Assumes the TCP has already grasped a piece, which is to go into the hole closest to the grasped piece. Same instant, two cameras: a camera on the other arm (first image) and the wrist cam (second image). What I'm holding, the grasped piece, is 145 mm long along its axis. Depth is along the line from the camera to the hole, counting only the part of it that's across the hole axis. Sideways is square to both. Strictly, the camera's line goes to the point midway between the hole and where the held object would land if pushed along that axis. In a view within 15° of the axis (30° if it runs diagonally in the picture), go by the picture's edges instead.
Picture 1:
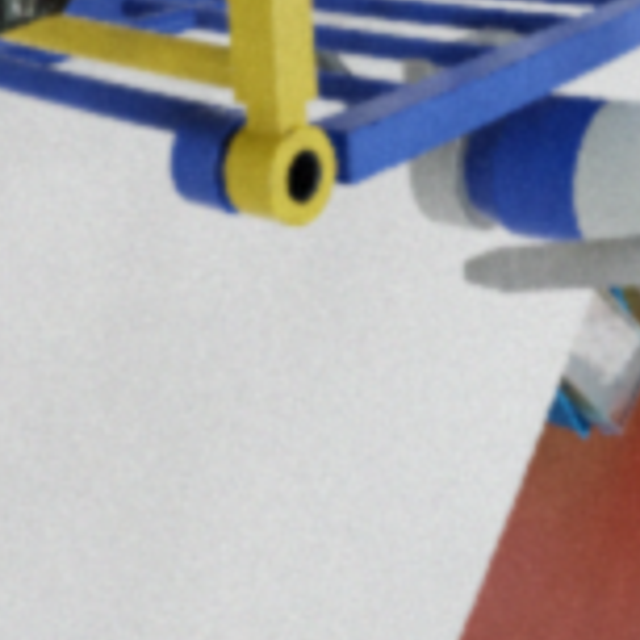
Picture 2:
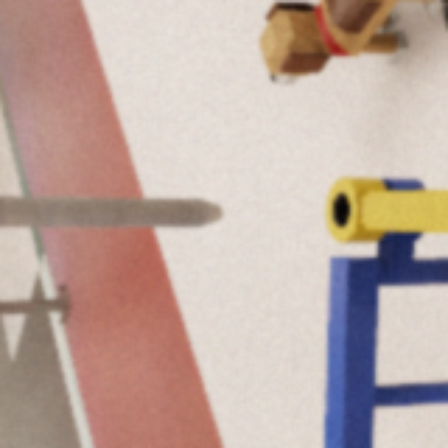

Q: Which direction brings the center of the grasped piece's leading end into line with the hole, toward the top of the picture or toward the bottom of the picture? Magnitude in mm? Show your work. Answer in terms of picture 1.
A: Leading end at (471,271), hole at (304,176)
Gap along the axis ≈ 24.7 mm
Pushed straight in, it lands at (311,237)
Its miss has a component of 57.5 px toward the bottom of the picture
Scale that way ≈ 7.3 px/mm
Offset = 57.5 / 7.3 = 7.9 mm
Answer: Up, 7.9 mm
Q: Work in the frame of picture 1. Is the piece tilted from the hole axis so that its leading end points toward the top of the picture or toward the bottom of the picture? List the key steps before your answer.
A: Leading end at (471,271)
10 mm back along its center line: (539,267)
If it were straight, that would be at (542,284)
The difference has a component of 16.1 px toward the top of the picture
At about 7.95 px/mm, that's 16.1 / 7.95 = 2.0 mm
Its tail end leans asin(2.0 / 10) = 12° that way, so its leading end points toward the bottom of the picture
Answer: Down
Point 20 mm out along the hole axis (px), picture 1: (433,201)
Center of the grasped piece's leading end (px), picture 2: (218,213)
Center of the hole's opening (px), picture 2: (340,210)
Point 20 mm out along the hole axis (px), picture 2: (256,210)
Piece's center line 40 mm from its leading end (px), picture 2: (56,212)
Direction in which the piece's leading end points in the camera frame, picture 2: [0.86, -0.06, 0.51]
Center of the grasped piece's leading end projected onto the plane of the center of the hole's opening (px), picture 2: (320,212)
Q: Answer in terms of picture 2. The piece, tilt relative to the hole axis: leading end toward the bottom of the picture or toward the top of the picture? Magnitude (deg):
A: Down, 1°
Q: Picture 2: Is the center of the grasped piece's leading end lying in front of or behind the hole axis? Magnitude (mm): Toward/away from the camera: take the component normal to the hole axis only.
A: Behind, 8.9 mm
